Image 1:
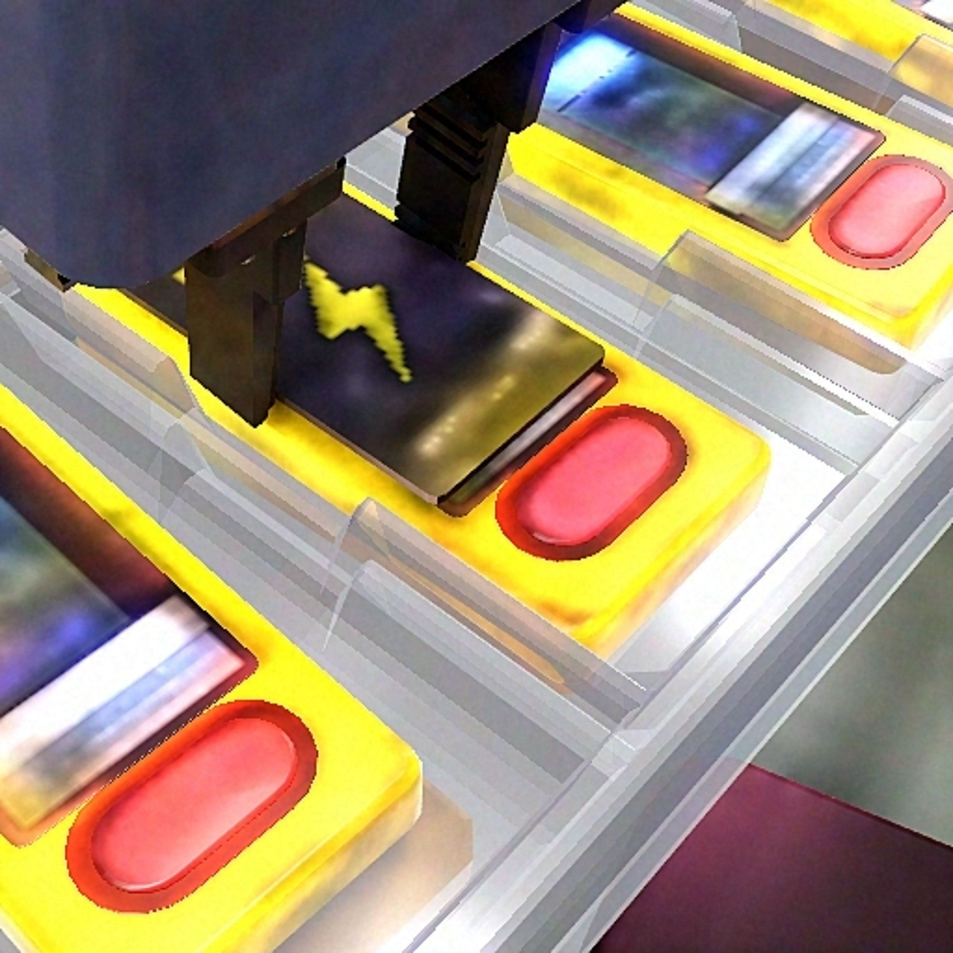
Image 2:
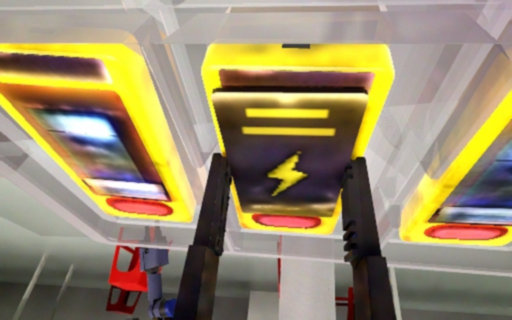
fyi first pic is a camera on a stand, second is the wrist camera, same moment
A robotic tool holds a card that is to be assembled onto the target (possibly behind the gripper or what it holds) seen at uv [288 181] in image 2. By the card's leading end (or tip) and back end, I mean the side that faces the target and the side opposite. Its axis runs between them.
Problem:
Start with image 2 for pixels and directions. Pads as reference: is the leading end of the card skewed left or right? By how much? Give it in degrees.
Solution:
Unclear from this view: probably between 37 degrees left and 12 degrees right. I'd look again from closer, or from another side.
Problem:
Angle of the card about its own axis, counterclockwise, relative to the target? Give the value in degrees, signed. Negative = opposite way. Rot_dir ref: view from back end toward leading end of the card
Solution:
+1
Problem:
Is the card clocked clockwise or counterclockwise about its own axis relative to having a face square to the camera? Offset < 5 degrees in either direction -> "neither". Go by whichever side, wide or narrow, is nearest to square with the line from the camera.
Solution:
neither
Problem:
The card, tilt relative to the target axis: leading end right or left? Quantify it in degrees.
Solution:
1 degree left
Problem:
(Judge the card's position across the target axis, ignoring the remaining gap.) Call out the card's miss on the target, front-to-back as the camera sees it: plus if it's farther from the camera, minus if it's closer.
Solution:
-14.1 mm
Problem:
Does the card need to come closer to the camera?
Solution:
No.
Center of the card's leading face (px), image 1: (340, 311)
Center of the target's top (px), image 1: (401, 351)
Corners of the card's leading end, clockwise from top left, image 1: (81, 266), (262, 150), (608, 358), (437, 508)
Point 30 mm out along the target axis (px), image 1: (401, 224)
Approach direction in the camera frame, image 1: [-0.04, 0.65, 0.76]
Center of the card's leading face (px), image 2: (287, 167)
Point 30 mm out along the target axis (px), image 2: (285, 245)
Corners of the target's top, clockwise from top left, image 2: (196, 65), (400, 69), (332, 236), (240, 230)
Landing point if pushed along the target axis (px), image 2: (287, 164)
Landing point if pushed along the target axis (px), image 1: (341, 317)
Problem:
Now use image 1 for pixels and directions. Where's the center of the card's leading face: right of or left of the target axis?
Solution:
Left
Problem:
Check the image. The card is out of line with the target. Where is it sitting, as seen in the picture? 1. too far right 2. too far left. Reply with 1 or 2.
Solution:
2
